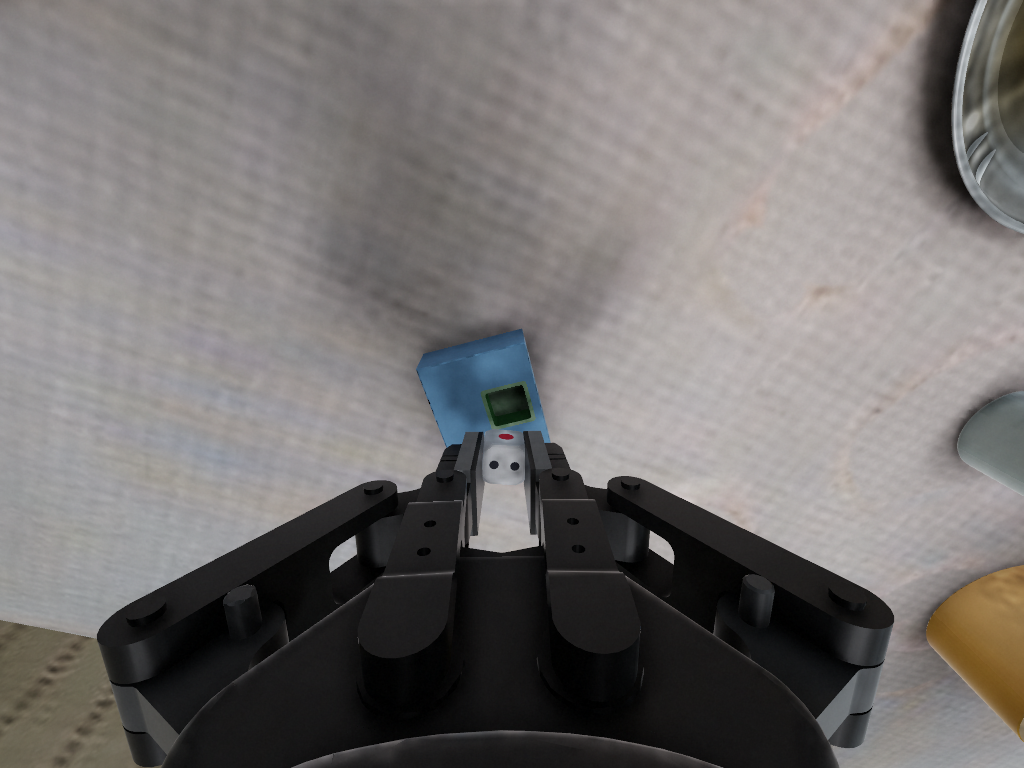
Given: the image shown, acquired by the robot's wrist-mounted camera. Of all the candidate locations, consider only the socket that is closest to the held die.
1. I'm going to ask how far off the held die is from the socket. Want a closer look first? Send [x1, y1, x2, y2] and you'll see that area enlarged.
[410, 340, 560, 490]
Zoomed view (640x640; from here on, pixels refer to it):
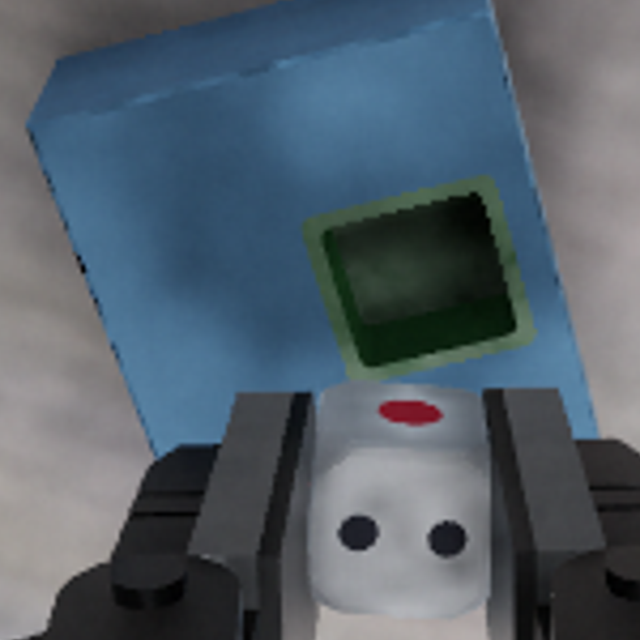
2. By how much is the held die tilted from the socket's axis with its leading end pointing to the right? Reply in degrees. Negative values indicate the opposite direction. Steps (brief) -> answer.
Leading end at (400, 461)
10 mm back along its center line: (402, 508)
If it were straight, that would be at (402, 525)
The difference has a component of 0.7 px to the right
At about 11.35 px/mm, that's 0.7 / 11.35 = 0.1 mm
Its rear end leans asin(0.1 / 10) = 1° that way, so its leading end points to the left
Final answer: -1
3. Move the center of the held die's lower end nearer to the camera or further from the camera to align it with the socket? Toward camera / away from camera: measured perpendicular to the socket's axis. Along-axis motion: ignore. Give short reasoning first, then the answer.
Leading end at (400, 461), socket at (420, 282)
Gap along the axis ≈ 21.1 mm
Pushed straight in, it lands at (397, 347)
Its miss has a component of 63.9 px further from the camera
Scale that way ≈ 8.44 px/mm
Offset = 63.9 / 8.44 = 7.6 mm
Final answer: nearer
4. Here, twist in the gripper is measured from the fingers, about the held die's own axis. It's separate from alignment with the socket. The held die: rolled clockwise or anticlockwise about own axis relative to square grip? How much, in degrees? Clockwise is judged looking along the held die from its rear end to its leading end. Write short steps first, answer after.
Across its leading end, its midline runs from (313, 454) to (486, 467)
Square in the fingers, that would run from (313, 463) to (487, 459)
So it's rolled about 6° clockwise
Final answer: clockwise, 6 degrees
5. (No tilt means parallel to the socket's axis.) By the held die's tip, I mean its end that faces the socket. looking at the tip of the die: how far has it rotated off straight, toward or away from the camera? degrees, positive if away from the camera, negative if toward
+10°
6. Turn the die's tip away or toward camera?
toward
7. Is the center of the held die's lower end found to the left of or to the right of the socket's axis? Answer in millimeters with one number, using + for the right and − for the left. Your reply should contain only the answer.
-2.6
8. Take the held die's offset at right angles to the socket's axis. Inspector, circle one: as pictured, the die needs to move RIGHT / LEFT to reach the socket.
Right
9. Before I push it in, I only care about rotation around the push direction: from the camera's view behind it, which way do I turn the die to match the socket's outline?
Counterclockwise
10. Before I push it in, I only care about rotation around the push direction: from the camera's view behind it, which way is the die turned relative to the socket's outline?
Clockwise
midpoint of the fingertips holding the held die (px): (399, 521)
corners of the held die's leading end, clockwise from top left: (320, 373), (495, 387), (477, 546), (307, 533)
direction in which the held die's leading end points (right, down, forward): [-0.03, -0.26, 0.96]
